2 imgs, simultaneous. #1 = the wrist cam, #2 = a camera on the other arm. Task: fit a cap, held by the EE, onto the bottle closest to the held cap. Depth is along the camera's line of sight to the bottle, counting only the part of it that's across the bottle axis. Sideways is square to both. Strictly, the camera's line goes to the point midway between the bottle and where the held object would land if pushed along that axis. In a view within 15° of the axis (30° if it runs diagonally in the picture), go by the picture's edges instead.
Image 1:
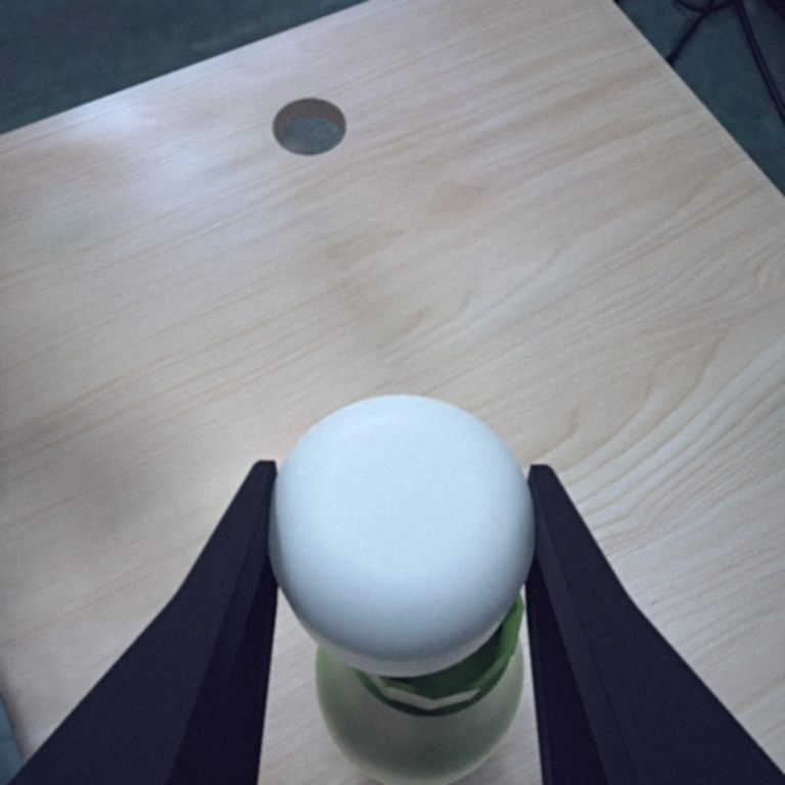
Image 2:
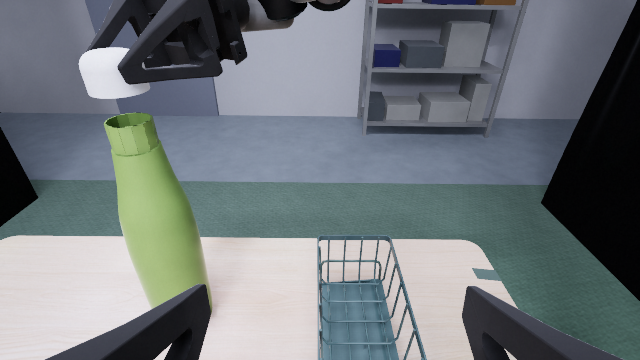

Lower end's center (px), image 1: (399, 552)
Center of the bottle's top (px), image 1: (434, 604)
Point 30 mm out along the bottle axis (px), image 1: (443, 571)
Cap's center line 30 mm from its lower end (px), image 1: (403, 502)
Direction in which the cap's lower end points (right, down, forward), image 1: [-0.01, 0.42, 0.91]
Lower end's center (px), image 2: (120, 90)
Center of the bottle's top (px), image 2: (128, 119)
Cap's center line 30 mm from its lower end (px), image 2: (108, 50)
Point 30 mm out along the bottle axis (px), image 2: (118, 84)
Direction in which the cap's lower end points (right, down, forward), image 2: [-0.01, 0.86, 0.51]
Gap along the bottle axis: 27.1 mm
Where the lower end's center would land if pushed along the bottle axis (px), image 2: (130, 122)
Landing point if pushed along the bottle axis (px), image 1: (397, 583)

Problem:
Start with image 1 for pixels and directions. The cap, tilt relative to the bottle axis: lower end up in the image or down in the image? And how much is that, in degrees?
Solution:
0°

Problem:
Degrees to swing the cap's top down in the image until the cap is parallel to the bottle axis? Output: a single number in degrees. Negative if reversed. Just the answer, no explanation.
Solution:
0

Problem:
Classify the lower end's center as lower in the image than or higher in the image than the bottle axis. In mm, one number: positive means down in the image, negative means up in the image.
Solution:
-4.2

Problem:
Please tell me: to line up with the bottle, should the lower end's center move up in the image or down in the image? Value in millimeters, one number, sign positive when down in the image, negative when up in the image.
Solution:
4.2

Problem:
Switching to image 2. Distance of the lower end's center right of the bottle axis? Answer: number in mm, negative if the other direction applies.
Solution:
0.3
